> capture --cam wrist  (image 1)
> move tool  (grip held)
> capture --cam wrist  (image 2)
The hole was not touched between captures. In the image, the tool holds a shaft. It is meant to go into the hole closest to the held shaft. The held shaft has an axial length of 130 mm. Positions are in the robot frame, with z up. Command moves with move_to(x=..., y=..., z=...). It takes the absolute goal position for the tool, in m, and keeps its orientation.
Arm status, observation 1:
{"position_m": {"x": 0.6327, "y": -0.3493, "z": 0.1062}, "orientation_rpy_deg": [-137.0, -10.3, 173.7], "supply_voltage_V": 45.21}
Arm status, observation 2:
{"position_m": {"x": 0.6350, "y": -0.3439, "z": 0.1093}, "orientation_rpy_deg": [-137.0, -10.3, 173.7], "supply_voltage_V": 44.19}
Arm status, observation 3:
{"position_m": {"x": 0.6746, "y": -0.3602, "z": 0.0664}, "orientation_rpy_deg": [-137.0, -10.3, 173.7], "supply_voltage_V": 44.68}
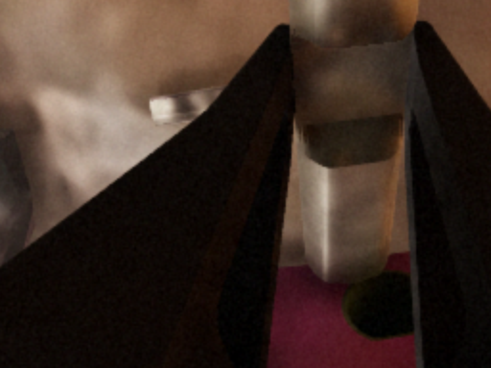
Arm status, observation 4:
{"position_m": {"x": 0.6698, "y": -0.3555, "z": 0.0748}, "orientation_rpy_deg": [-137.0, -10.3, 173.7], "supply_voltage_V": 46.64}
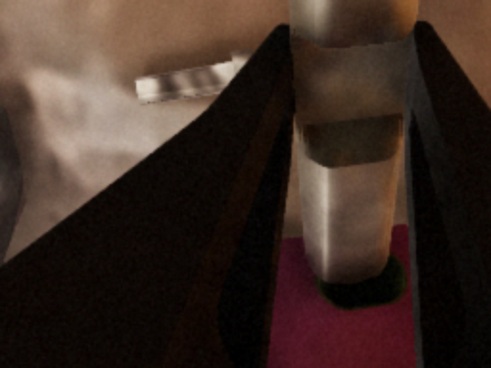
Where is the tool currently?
{"x": 0.6698, "y": -0.3555, "z": 0.0748}

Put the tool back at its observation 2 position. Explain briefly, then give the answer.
Now at {"x": 0.6698, "y": -0.3555, "z": 0.0748}
Move by {"x": -0.0348, "y": 0.0116, "z": 0.0345}
x: 0.6698 - 0.0348 = 0.6350
y: -0.3555 + 0.0116 = -0.3439
z: 0.0748 + 0.0345 = 0.1093
Answer: move_to(x=0.6350, y=-0.3439, z=0.1093)
